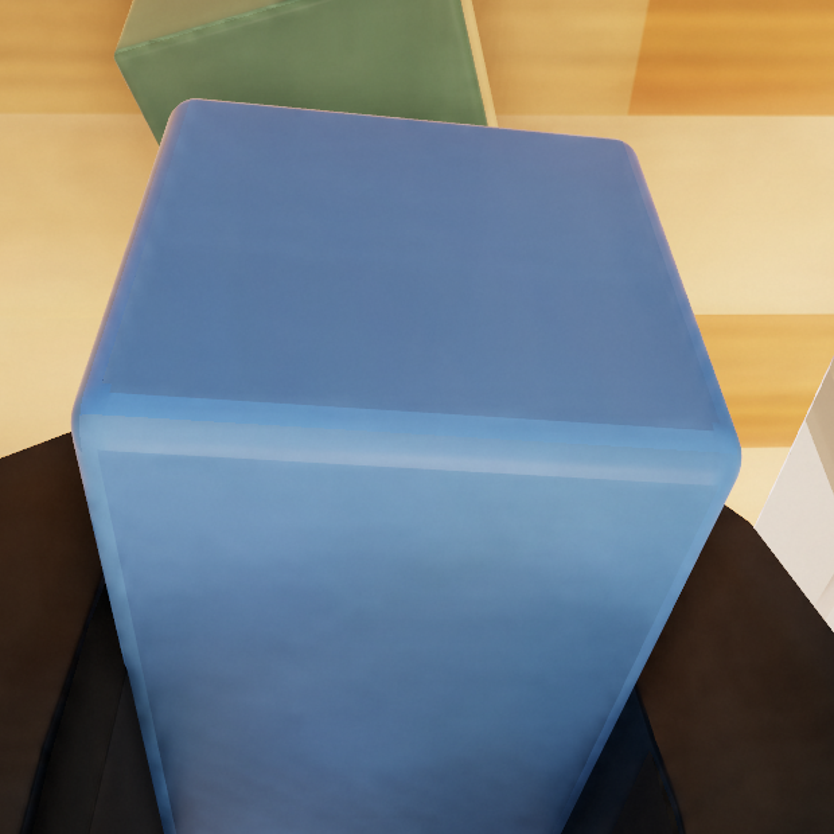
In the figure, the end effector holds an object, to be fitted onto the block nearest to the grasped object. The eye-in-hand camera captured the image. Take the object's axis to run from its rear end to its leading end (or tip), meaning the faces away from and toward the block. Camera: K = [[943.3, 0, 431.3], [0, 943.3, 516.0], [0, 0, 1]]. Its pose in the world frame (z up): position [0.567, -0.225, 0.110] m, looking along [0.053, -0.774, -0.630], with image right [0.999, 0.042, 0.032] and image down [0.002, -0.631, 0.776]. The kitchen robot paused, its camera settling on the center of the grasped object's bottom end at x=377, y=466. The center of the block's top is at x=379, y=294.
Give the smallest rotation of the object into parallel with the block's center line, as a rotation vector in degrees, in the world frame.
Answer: [4, 0, 0]
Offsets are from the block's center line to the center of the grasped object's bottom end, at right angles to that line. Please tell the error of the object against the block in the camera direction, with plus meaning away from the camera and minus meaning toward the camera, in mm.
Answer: -3.3 mm
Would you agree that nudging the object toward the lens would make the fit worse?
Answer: Yes
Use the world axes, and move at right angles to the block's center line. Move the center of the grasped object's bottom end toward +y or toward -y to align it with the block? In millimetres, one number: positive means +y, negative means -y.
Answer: -3.3
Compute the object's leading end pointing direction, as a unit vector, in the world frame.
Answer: [0.00, -0.08, -1.00]
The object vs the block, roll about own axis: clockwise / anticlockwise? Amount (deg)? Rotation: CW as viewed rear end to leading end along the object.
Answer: Clockwise, 21 deg
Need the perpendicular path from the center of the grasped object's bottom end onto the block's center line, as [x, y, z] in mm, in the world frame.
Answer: [0.1, -3.3, 0.0]
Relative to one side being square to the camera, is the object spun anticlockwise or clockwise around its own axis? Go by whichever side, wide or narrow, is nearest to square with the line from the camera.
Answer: Clockwise
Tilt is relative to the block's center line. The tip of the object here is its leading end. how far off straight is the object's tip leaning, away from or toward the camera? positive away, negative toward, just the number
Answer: +4°
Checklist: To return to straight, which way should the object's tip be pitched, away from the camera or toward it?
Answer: The tip should be pitched 4° toward the camera.
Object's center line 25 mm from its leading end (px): x=374, y=729
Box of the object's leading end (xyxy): [171, 85, 638, 675]
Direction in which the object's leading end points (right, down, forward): [-0.03, -0.72, 0.69]
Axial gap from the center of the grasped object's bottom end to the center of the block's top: 27.1 mm
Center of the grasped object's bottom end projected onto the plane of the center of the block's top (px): x=378, y=268
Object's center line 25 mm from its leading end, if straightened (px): x=375, y=743
